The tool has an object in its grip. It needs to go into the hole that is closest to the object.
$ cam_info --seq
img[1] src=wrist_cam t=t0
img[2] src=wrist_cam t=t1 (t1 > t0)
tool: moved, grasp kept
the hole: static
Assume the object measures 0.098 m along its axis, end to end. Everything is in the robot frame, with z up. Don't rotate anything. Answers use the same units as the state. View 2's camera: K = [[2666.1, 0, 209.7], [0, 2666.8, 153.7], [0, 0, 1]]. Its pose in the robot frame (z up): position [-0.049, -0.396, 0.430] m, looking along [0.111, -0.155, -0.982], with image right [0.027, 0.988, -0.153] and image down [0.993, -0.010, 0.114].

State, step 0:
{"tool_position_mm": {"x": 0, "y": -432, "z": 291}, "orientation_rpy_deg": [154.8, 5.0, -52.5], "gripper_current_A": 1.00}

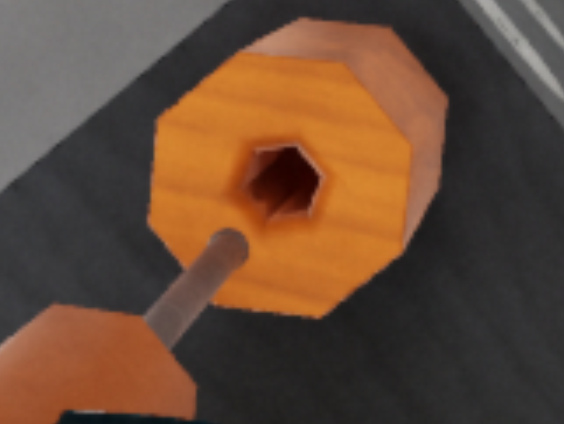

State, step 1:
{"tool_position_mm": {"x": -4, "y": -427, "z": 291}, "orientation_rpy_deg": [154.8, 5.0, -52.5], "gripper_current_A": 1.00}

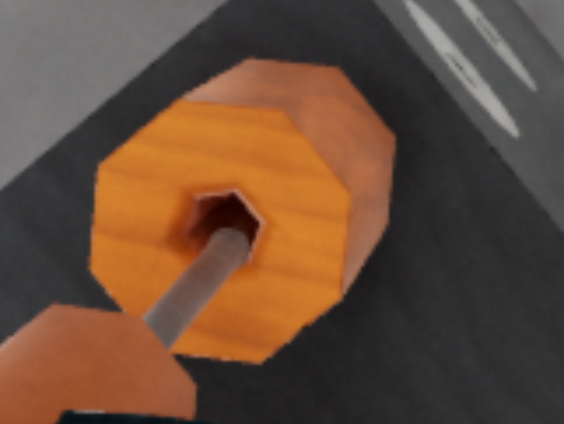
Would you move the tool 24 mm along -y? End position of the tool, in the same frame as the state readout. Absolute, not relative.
{"x": -4, "y": -451, "z": 291}

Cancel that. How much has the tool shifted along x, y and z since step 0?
{"x": -4, "y": 5, "z": 0}

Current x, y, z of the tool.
{"x": -4, "y": -427, "z": 291}
